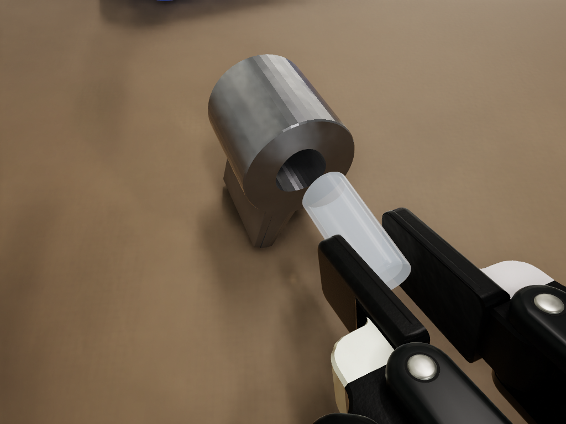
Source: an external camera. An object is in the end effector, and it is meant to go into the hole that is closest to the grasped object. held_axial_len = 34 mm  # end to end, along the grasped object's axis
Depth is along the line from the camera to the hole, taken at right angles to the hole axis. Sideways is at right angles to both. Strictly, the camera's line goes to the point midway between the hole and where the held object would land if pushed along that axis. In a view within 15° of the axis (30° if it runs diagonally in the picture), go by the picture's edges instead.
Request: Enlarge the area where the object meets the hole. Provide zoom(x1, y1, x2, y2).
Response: zoom(230, 90, 460, 320)
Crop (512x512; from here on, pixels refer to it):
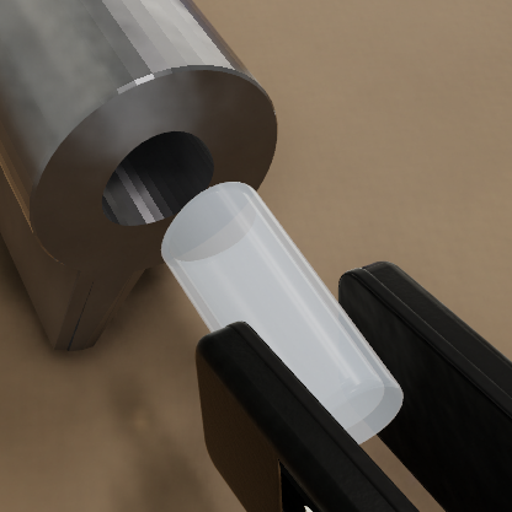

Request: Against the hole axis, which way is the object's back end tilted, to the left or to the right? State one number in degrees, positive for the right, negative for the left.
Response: 1.3

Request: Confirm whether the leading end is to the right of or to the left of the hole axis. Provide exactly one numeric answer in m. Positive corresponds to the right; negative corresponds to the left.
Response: 0.0030

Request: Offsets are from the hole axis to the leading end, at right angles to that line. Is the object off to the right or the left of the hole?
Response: It's off to the right.

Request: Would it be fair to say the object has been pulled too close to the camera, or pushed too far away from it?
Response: pulled

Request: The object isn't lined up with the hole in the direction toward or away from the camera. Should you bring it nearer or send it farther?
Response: Farther
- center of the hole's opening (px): (159, 181)
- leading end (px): (212, 226)
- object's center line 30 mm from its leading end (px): (332, 397)
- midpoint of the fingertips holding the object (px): (291, 354)
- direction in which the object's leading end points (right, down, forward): [-0.40, -0.70, 0.59]
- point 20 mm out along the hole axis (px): (221, 280)
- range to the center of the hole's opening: 13.4 cm
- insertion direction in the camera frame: [-0.39, -0.71, 0.58]
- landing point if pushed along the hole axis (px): (174, 166)
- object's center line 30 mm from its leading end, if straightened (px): (327, 400)
